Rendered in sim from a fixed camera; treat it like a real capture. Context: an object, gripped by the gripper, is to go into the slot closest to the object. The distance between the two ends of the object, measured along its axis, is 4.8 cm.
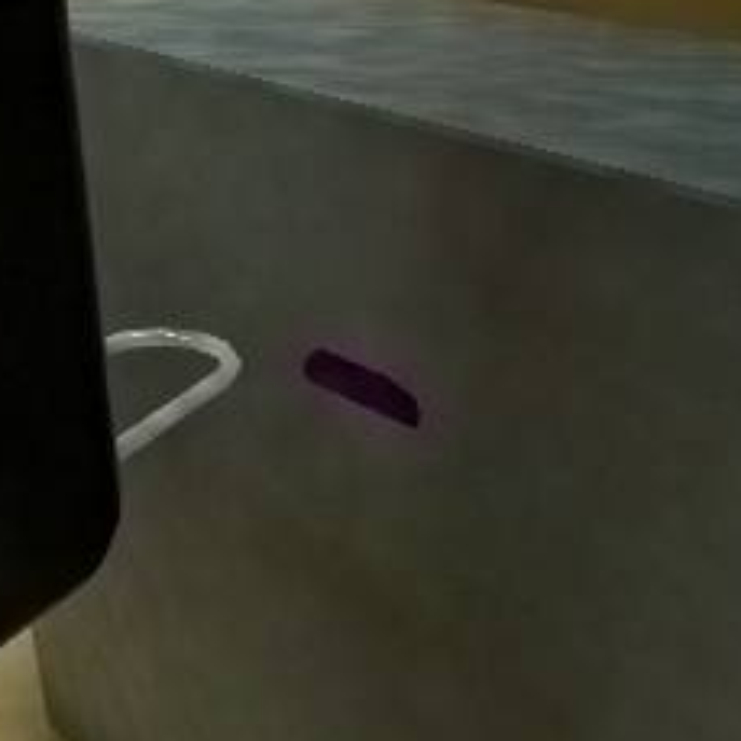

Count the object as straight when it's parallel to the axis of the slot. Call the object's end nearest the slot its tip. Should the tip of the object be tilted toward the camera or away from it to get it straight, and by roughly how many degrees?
Toward the camera, 15°
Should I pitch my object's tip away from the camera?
No.
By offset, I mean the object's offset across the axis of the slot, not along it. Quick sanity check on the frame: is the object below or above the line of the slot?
Above
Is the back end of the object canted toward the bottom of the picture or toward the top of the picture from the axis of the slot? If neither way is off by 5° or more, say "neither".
down
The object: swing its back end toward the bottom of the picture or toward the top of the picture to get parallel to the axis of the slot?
up
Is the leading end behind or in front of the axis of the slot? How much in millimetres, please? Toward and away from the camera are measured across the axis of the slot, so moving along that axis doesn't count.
4.3 mm in front
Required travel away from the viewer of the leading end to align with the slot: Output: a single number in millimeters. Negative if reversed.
+4.3
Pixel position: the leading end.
[202, 337]
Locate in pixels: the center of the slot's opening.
[359, 384]
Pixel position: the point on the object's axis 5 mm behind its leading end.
[152, 366]
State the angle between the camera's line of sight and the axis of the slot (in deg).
49
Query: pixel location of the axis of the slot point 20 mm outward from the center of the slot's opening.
[126, 471]
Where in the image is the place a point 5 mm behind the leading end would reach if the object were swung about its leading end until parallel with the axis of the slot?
[133, 358]
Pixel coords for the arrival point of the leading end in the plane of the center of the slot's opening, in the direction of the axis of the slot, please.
[373, 283]
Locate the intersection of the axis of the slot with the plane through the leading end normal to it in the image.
[199, 444]
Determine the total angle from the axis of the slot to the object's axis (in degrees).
17
